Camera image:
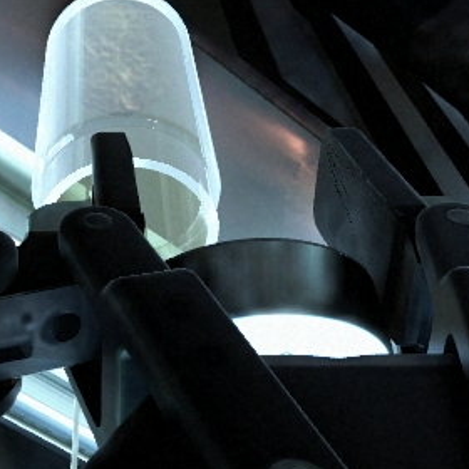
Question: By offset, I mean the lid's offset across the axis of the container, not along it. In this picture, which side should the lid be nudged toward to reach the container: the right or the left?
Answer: It should be nudged toward the left.
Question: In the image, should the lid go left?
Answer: Yes
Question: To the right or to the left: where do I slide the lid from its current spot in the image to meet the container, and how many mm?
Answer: To the left, 20.6 mm
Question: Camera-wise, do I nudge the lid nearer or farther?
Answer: farther
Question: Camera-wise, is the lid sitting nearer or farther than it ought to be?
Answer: nearer
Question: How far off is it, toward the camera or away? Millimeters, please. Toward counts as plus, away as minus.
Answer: +2.0 mm
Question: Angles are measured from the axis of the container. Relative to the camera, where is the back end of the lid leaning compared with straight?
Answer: Away from the camera
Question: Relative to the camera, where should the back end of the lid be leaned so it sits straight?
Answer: Toward the camera
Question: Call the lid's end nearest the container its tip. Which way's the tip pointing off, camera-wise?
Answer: Toward the camera.
